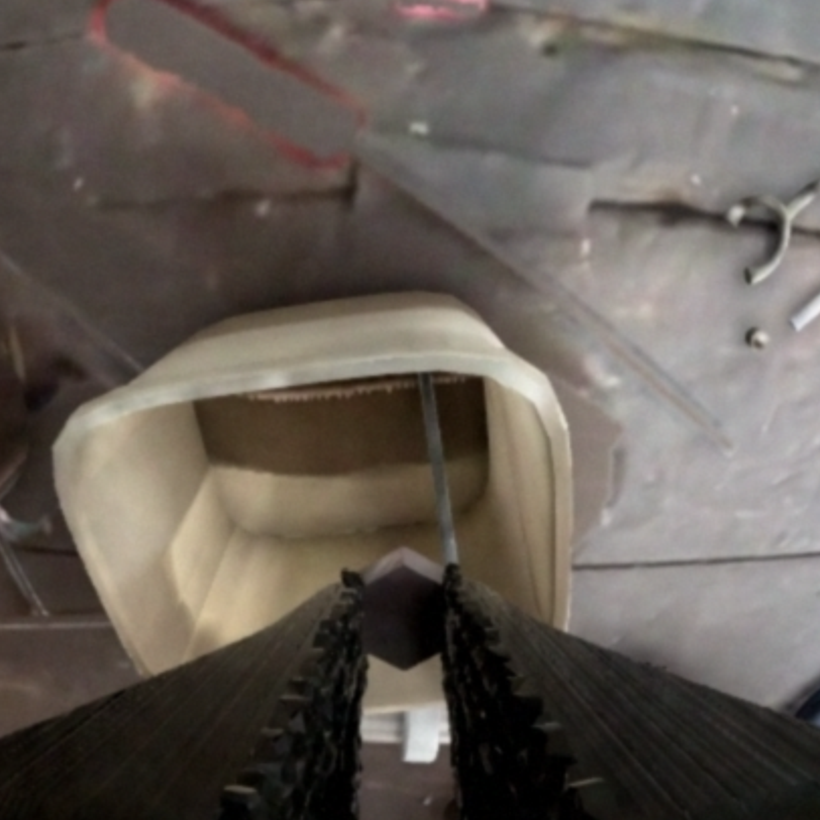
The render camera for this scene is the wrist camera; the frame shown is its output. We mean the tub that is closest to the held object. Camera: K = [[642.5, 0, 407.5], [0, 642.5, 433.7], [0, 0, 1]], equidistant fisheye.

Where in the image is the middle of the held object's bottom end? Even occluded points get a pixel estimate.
(403, 597)
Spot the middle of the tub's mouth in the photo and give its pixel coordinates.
(317, 576)
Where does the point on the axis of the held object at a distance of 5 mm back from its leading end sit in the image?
(403, 609)
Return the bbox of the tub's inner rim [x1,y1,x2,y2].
[42, 355, 551, 711]
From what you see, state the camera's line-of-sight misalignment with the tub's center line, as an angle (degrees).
39.0°
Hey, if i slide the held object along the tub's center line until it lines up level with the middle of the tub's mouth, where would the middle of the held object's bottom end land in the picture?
(401, 487)
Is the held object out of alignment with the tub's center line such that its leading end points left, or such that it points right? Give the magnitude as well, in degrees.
right, 1.9°
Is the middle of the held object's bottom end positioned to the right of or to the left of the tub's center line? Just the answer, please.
right
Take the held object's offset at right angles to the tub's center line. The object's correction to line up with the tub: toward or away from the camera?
Away
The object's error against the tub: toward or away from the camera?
Toward
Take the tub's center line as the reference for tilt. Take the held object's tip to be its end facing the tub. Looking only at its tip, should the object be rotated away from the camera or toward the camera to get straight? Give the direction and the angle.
Toward the camera, 17.7°
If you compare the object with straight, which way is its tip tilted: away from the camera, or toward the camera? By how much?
Away from the camera, 17.7 degrees
